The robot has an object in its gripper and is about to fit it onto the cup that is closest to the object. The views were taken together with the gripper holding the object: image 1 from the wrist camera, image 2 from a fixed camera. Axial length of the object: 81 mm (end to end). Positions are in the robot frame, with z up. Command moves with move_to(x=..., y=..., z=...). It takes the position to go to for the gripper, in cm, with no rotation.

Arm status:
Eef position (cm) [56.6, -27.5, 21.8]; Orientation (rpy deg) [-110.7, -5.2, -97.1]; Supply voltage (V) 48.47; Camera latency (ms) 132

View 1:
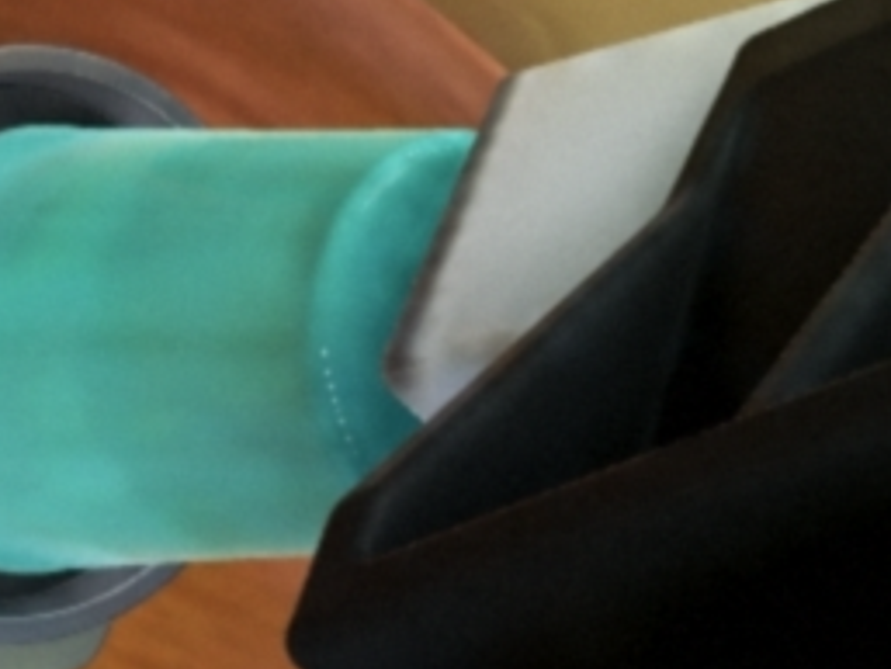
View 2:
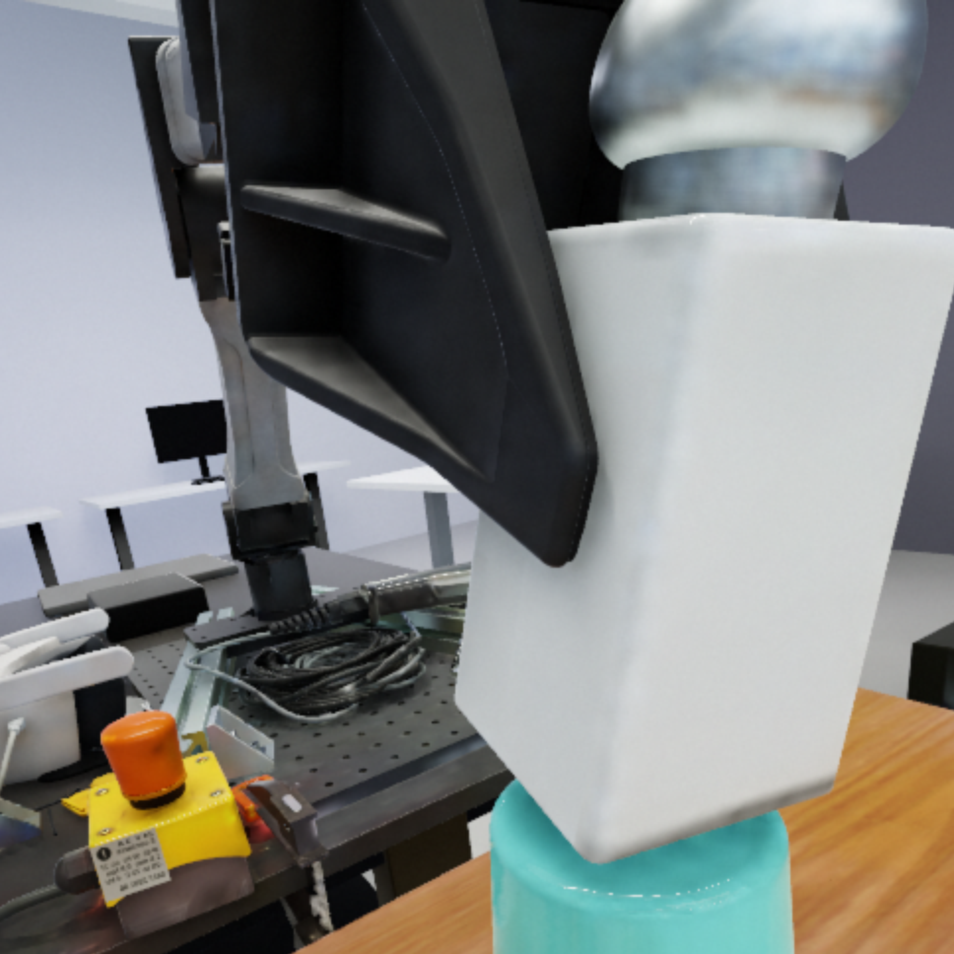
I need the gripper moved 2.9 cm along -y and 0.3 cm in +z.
move_to(x=56.6, y=-30.4, z=22.1)

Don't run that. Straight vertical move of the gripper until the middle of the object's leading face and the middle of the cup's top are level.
move_to(x=56.6, y=-27.5, z=20.8)
